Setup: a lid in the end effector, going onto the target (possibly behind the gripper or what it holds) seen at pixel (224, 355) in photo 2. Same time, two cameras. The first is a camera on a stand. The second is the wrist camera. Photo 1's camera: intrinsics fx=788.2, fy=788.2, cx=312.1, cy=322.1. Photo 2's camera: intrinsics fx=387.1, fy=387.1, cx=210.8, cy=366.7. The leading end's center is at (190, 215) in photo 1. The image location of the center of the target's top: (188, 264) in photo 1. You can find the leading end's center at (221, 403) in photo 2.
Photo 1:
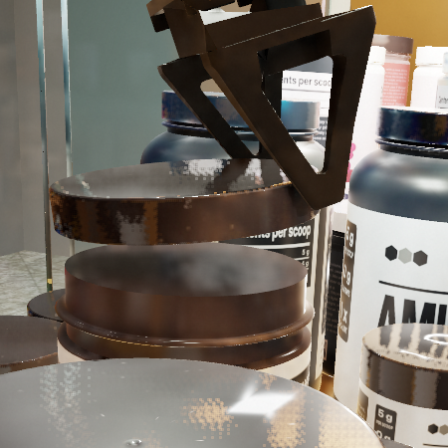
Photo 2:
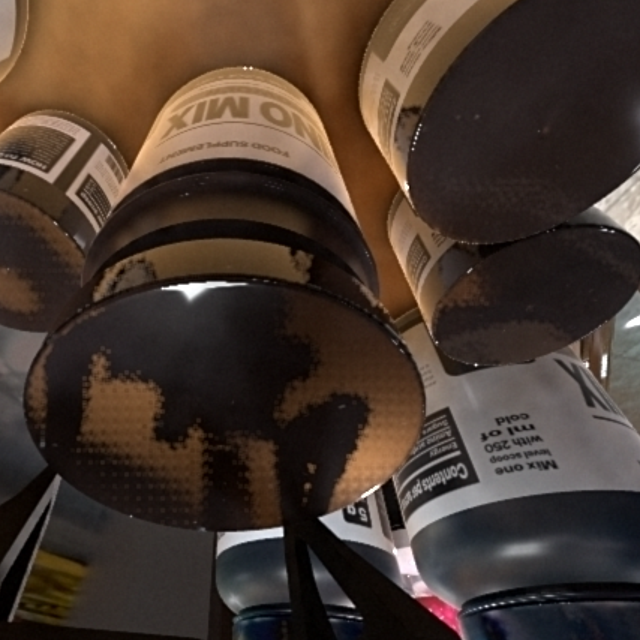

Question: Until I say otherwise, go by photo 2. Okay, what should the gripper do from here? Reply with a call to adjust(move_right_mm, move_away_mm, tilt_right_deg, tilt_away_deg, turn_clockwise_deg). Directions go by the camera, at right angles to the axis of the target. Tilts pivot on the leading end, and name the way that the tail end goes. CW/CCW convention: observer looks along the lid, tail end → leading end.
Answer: adjust(-0.1, -0.3, -2, 6, 0)

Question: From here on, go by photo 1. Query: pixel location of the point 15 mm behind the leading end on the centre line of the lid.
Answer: (187, 184)

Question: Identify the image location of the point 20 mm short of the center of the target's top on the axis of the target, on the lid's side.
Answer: (189, 223)

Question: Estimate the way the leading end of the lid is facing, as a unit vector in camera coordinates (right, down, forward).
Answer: [0.04, 0.95, 0.32]

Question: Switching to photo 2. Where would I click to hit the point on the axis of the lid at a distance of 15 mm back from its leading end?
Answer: (221, 437)

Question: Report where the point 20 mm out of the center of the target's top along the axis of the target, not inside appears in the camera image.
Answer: (222, 395)

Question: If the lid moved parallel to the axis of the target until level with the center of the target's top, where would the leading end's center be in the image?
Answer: (224, 355)

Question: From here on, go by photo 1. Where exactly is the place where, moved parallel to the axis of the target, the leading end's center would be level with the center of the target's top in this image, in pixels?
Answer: (189, 264)
